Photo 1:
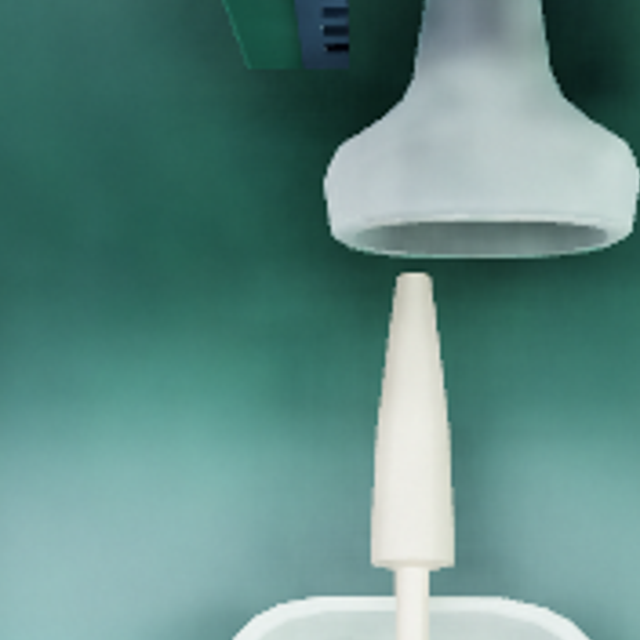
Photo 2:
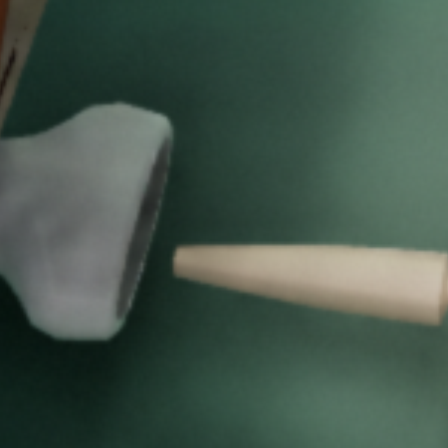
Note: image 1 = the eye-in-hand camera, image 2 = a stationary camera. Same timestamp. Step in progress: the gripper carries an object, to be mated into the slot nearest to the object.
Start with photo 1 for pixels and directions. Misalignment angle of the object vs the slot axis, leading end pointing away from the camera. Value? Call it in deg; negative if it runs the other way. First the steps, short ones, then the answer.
If it were straight, the object would be seen about 73° from end-on
It's seen about 69° from end-on
Its tail end leans 73 - 69 = 4° towards the camera, so its leading end points away from the camera
=> 4
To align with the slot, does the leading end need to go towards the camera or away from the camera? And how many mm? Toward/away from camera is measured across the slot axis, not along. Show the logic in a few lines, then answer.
Photo 1: leading end at [413, 278], slot at [480, 237]
Photo 2: leading end at [176, 261], slot at [142, 226]
Let g be the gap along the axis, d the offset away from photo 1's camera, and s the offset to the right in photo 1
s ≈ -5.7 mm
In photo 1 it looks 3.2 mm out along the axis: 0.95 g + 0.32 d + 0.01 s = 3.2
In photo 2 it looks 2.6 mm across the axis (down is positive): 0.63 d - 0.78 s = 2.6
Solving: g = 4.4 mm, d = -2.9 mm
=> Away, 2.9 mm
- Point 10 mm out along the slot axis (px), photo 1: [479, 350]
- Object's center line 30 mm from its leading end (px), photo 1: [411, 630]
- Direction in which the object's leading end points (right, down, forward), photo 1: [0.02, -0.99, 0.15]
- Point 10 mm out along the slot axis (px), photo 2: [249, 243]
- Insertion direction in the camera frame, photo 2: [-0.99, -0.16, -0.03]
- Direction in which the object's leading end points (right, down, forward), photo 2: [-0.99, -0.10, 0.03]
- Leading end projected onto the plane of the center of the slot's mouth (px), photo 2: [128, 253]
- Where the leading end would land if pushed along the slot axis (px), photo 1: [414, 227]
